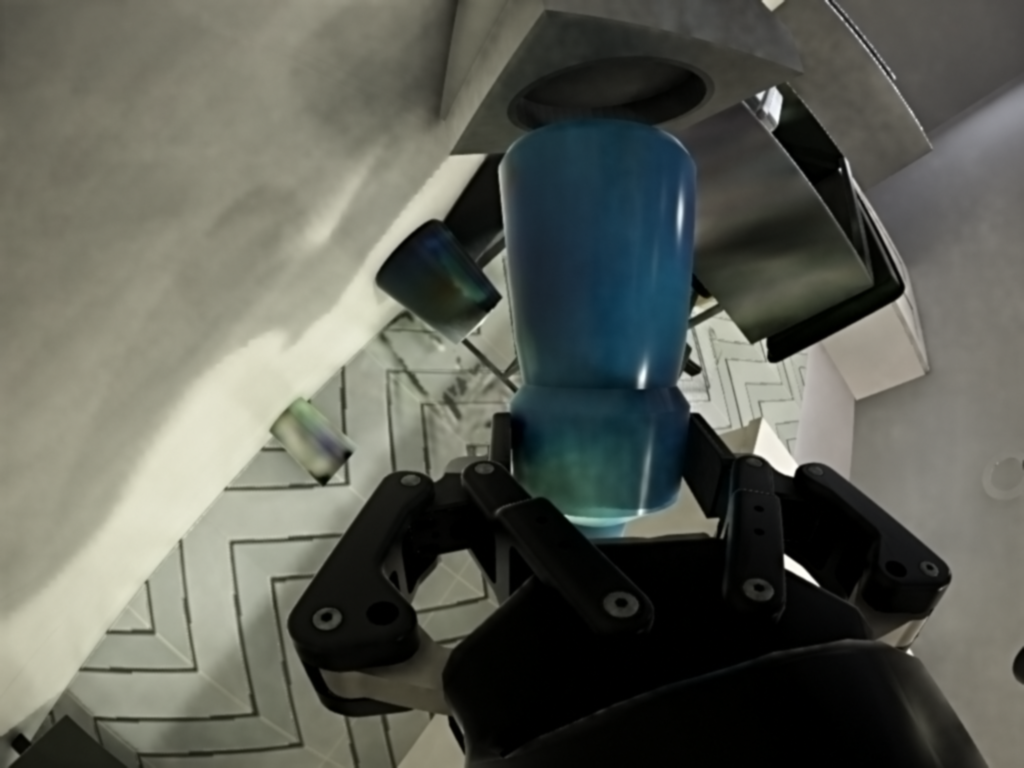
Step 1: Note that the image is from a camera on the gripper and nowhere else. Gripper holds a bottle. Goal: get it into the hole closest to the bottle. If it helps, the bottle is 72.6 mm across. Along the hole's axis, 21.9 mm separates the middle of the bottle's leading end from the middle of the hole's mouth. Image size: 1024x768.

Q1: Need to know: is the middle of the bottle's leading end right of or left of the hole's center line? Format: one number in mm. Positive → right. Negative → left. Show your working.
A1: Leading end at (597, 159), hole at (611, 103)
Gap along the axis ≈ 21.9 mm
Pushed straight in, it lands at (587, 106)
Its miss has a component of 24.6 px left
Scale that way ≈ 2.62 px/mm
Offset = 24.6 / 2.62 = 9.4 mm
So: -9.4
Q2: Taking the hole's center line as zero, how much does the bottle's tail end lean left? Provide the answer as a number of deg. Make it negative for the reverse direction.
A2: 6
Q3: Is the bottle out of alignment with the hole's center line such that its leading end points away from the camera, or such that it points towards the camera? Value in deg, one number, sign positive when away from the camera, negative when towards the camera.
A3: 8
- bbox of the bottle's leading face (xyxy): [504, 117, 688, 189]
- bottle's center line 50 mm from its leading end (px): (600, 290)
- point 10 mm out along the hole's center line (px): (616, 127)
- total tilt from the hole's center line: 10°
